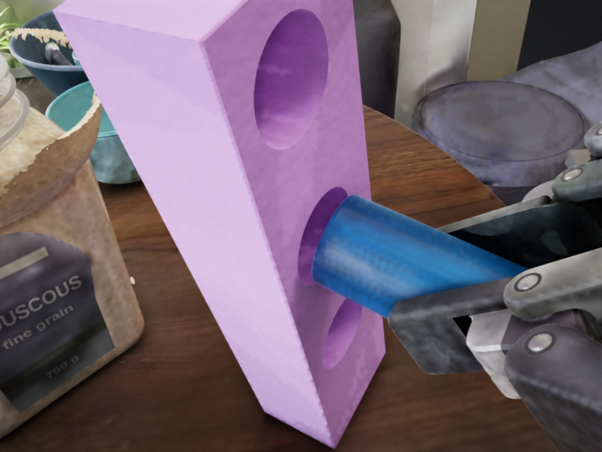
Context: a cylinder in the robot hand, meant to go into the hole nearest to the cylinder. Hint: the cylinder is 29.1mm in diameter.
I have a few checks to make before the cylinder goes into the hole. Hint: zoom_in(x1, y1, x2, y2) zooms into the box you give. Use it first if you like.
zoom_in(270, 120, 500, 350)
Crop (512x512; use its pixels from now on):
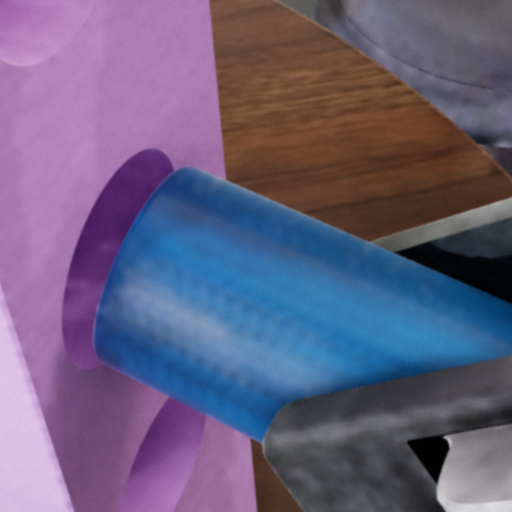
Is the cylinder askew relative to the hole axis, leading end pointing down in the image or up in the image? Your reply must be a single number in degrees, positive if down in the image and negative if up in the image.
-5
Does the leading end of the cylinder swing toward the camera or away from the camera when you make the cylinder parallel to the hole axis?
Away
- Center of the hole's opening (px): [123, 260]
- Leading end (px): [144, 262]
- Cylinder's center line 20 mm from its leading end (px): [279, 325]
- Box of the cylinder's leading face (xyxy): [89, 163, 194, 360]
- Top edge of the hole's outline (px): [161, 150]
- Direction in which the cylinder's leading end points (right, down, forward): [-0.86, -0.40, 0.32]
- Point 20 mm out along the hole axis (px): [258, 308]
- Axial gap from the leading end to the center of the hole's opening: 3.0 mm
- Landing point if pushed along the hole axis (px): [124, 255]
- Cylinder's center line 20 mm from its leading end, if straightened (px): [281, 311]
